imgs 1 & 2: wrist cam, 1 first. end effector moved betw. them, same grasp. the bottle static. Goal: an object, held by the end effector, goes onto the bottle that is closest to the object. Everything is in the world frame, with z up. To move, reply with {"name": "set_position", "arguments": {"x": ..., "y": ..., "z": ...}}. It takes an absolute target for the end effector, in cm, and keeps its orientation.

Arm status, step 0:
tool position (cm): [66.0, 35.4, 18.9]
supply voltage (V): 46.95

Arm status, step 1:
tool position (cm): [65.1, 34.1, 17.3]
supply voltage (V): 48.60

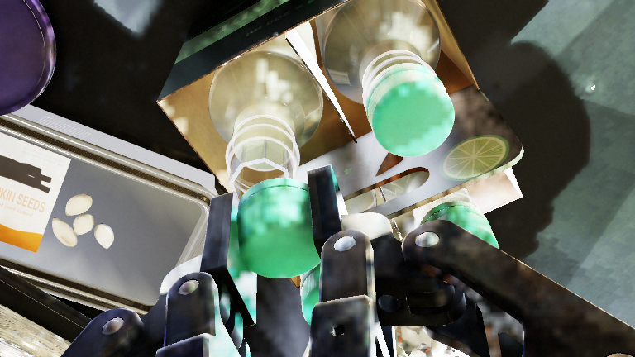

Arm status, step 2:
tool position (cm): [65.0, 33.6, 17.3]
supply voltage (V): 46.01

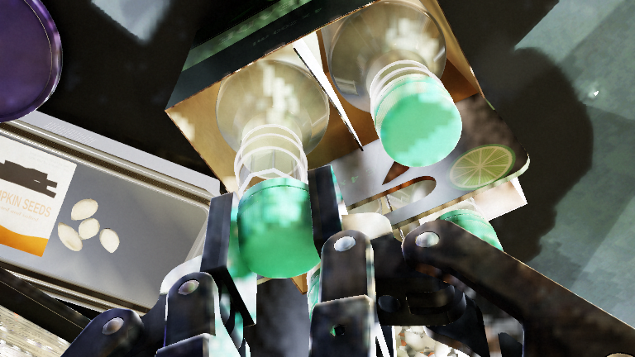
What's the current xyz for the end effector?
[65.0, 33.6, 17.3]
